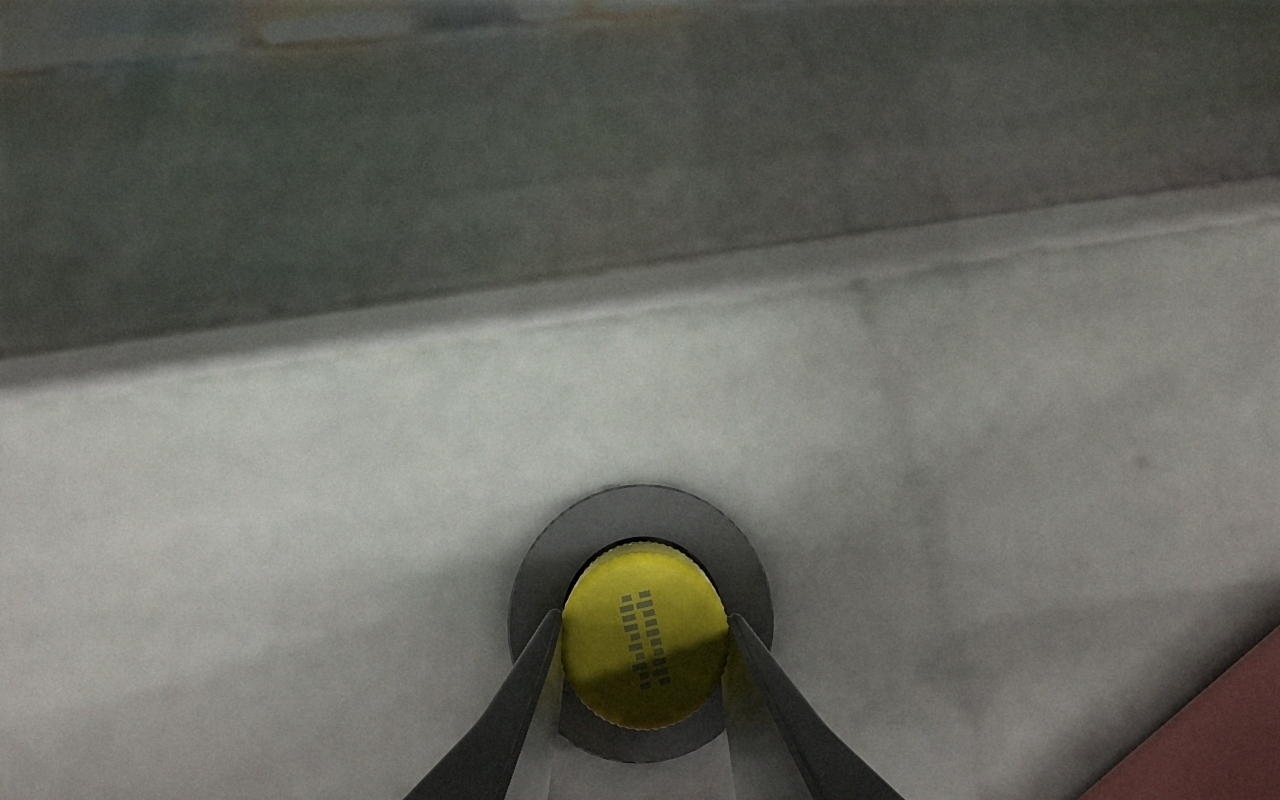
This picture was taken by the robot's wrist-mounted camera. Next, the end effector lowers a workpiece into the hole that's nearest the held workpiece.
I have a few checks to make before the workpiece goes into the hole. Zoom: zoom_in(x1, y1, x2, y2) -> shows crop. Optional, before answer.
zoom_in(440, 440, 800, 800)
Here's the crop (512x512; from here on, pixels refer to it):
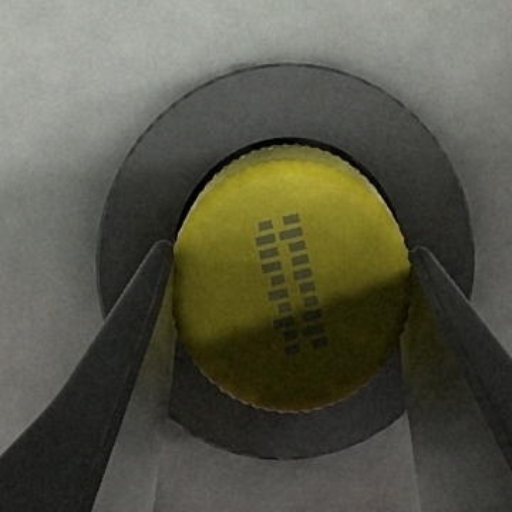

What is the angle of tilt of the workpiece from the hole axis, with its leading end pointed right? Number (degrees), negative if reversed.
5

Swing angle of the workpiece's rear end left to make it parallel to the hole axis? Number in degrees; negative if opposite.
-5

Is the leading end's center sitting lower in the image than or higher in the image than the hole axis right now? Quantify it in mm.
0.6 mm higher
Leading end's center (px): x=289, y=253
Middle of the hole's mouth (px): x=289, y=255
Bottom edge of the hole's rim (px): x=289, y=379
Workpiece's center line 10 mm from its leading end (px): x=289, y=268
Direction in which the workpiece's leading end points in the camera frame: [0.00, 0.14, 0.99]

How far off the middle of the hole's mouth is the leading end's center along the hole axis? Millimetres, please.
Unclear from nearly end-on: probably 0 to 8 mm. A side view would help.
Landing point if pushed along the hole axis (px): x=288, y=251
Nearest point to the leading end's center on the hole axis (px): x=290, y=257
